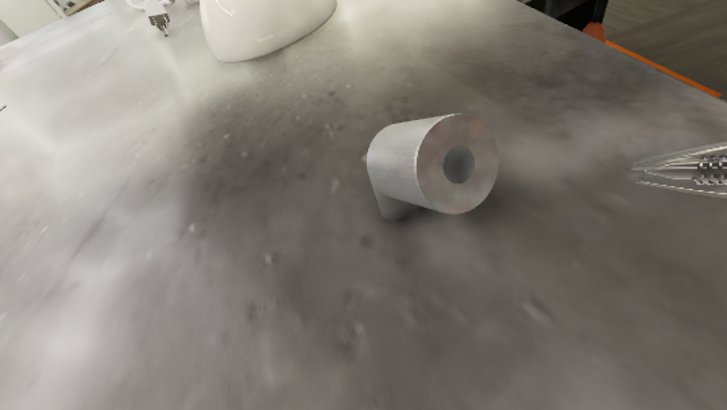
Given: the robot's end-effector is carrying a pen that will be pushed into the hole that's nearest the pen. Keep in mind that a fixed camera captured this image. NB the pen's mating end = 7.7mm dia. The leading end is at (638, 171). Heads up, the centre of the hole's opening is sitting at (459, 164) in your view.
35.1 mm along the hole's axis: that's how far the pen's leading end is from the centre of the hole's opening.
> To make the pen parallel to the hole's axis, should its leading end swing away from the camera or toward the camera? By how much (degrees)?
3 degrees away
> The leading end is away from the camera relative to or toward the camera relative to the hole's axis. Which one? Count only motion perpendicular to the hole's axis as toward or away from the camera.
away
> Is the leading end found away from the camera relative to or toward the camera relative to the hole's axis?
away
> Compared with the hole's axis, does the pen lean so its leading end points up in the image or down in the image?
down
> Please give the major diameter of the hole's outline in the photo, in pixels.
39
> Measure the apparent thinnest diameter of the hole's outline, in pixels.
32
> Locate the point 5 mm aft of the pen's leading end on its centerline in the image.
(687, 170)
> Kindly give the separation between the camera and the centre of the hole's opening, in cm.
8.4 cm
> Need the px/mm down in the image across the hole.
4.0
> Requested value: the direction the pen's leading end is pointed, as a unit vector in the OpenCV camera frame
[-0.36, -0.01, 0.93]
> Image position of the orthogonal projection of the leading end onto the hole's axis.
(627, 175)
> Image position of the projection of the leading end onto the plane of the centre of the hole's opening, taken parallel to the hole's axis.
(467, 162)
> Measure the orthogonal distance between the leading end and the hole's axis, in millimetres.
2.5
